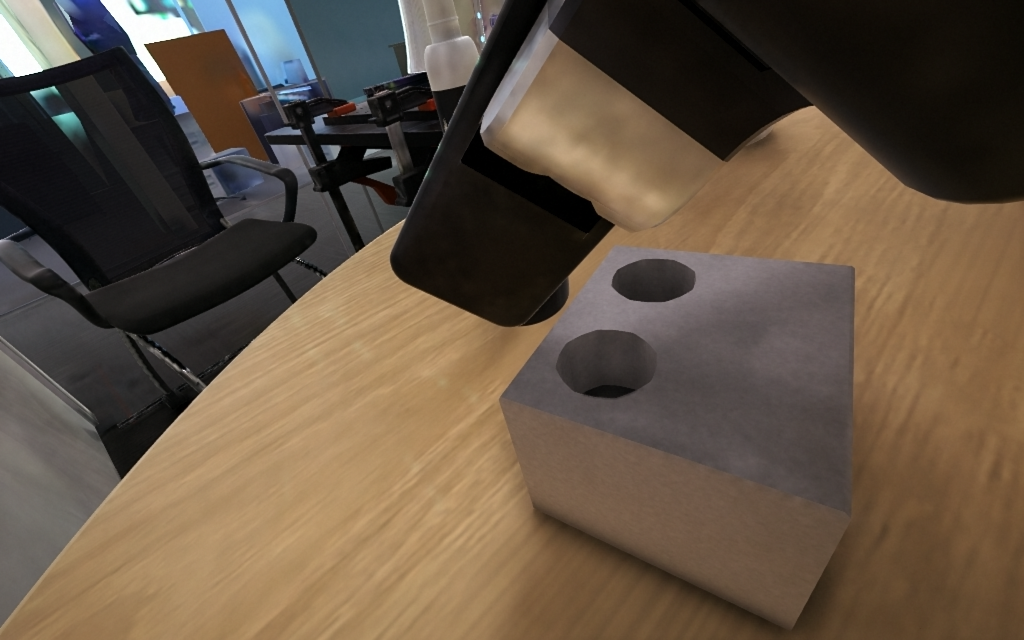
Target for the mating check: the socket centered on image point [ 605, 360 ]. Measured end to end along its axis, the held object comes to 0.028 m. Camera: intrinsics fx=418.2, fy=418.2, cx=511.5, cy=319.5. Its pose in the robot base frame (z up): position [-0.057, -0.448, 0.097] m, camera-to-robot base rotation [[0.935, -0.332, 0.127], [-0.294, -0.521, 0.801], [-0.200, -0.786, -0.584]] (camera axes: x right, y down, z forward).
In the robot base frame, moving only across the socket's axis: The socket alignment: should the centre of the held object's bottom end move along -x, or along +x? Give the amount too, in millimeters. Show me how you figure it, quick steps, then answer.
Move right ≈ 12.9 mm, along [0.95, -0.31, 0.00]
Move to the far side ≈ -4.7 mm, along [0.31, 0.95, 0.00]
x: 12.9 × 0.95 + -4.7 × 0.31 = 10.8 mm
Answer: 10.8 mm +x
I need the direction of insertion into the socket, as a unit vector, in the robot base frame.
[0.00, 0.00, -1.00]
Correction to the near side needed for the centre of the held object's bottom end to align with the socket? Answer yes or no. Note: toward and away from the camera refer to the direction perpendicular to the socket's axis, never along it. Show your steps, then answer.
Lower end at (525, 296), socket at (605, 360)
Gap along the axis ≈ 14.6 mm
Pushed straight in, it lands at (538, 354)
Its miss has a component of 15.9 px to the far side
Scale that way ≈ 3.39 px/mm
Offset = 15.9 / 3.39 = 4.7 mm
Answer: Yes
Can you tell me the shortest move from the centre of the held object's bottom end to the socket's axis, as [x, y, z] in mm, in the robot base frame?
[10.8, -8.4, 0.0]
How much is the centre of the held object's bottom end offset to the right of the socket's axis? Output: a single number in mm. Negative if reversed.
-12.9
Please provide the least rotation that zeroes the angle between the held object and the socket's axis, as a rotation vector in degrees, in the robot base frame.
[-7, 3, 0]
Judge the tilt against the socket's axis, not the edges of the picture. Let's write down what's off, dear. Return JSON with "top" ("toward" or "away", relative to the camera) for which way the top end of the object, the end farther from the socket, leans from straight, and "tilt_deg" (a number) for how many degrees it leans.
{"top": "toward", "tilt_deg": 7}
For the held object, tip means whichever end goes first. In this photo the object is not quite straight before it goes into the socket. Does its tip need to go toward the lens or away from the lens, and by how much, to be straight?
Toward the lens, 7°
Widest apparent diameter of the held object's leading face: 88 px
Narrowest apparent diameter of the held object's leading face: 57 px
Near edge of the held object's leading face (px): (528, 327)
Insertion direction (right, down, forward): [0.20, 0.79, 0.58]
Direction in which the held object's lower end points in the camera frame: [0.21, 0.70, 0.68]
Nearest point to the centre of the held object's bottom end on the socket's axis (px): (599, 298)
